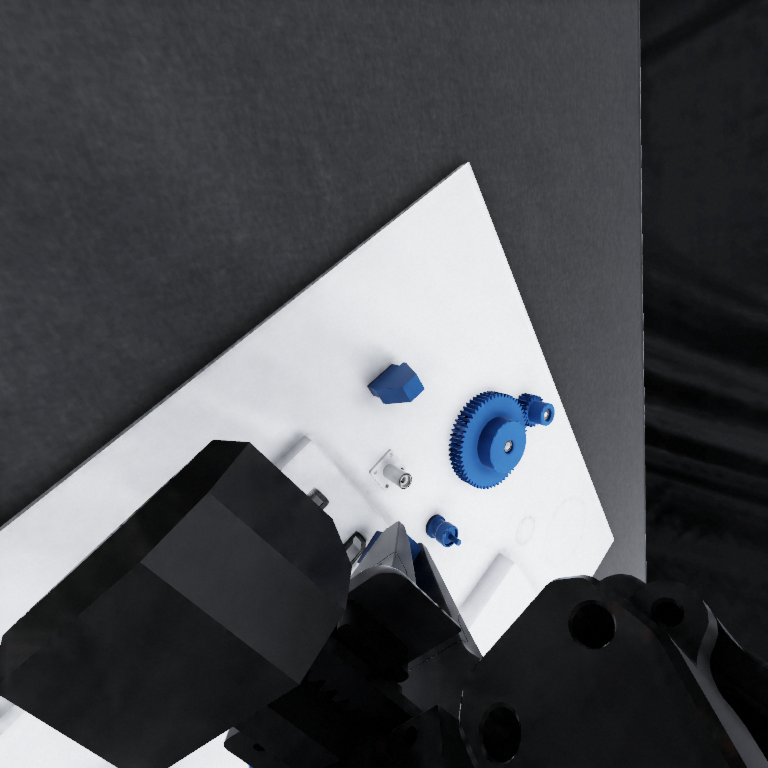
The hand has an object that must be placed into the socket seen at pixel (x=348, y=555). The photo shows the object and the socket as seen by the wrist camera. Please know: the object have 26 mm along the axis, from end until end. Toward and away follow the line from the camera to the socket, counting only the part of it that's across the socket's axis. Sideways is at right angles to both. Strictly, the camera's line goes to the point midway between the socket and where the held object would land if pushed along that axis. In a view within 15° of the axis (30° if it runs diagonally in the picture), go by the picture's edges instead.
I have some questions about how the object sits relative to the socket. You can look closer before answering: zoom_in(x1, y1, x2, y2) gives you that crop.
zoom_in(320, 500, 420, 600)
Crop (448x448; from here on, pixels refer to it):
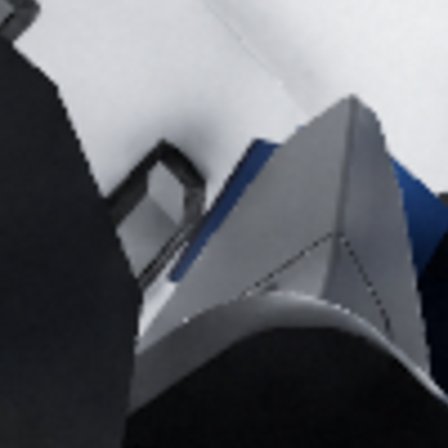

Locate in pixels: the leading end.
(237, 228)

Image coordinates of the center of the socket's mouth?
(125, 249)

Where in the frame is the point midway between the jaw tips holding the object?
(365, 172)

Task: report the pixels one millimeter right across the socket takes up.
9.6

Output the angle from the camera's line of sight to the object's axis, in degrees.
30 degrees

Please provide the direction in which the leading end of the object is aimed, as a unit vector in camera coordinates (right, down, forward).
[-0.50, 0.22, 0.84]

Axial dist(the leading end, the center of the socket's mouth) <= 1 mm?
no

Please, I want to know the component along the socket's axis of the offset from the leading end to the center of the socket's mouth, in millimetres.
7.9 mm

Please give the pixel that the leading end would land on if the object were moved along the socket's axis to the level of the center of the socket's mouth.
(201, 192)

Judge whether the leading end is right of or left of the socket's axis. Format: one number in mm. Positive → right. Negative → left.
10.1

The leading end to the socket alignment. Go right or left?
left

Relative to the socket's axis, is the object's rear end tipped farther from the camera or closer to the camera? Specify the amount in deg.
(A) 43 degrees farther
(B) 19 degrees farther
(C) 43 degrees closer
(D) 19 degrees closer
D

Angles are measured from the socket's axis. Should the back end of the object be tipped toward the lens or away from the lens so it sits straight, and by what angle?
Away from the lens, 19°
